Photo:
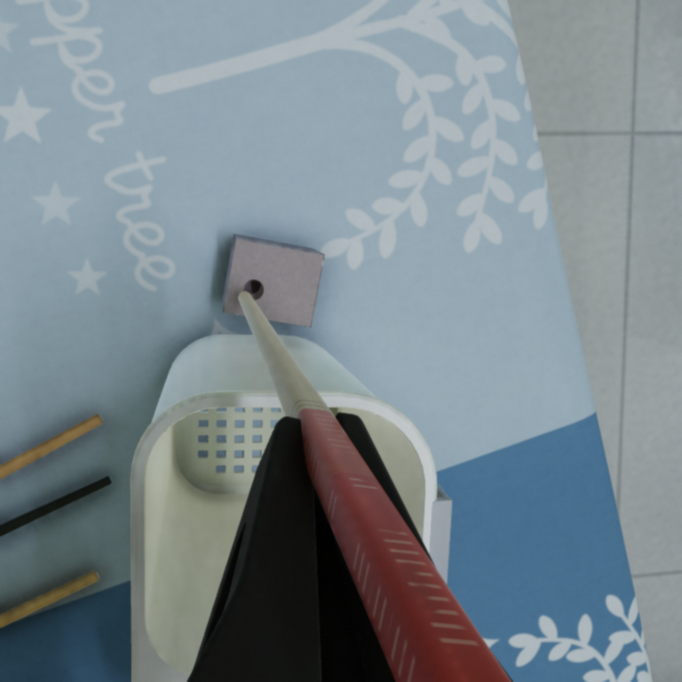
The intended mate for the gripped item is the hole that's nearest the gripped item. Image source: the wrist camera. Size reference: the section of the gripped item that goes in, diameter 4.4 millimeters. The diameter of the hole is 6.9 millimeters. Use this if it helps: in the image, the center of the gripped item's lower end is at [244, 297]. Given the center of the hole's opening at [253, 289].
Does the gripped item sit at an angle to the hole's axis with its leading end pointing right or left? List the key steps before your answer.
Leading end at [244, 297]
50 mm back along its center line: [257, 320]
If it were straight, that would be at [251, 320]
The difference has a component of 5.5 px right
At about 3.8 px/mm, that's 5.5 / 3.8 = 1.4 mm
Its rear end leans asin(1.4 / 50) = 2° that way, so its leading end points left
Answer: Left
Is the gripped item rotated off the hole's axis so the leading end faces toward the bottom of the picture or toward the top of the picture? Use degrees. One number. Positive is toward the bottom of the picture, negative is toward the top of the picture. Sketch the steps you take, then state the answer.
Leading end at [244, 297]
50 mm back along its center line: [257, 320]
If it were straight, that would be at [251, 320]
The difference has a component of 0.4 px toward the bottom of the picture
At about 3.75 px/mm, that's 0.4 / 3.75 = 0.1 mm
Its rear end leans asin(0.1 / 50) = 0° that way
Answer: 0
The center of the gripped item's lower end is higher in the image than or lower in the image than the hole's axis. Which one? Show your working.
Leading end at [244, 297], hole at [253, 289]
Gap along the axis ≈ 10.0 mm
Pushed straight in, it lands at [243, 293]
Its miss has a component of 3.9 px toward the bottom of the picture
Scale that way ≈ 2.97 px/mm
Offset = 3.9 / 2.97 = 1.3 mm
Answer: Lower
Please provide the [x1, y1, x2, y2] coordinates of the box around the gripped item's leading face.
[238, 291, 251, 304]
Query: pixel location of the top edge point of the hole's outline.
[253, 279]
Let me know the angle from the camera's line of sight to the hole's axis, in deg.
7°
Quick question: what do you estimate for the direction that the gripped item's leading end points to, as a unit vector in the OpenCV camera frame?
[-0.18, -0.17, 0.97]
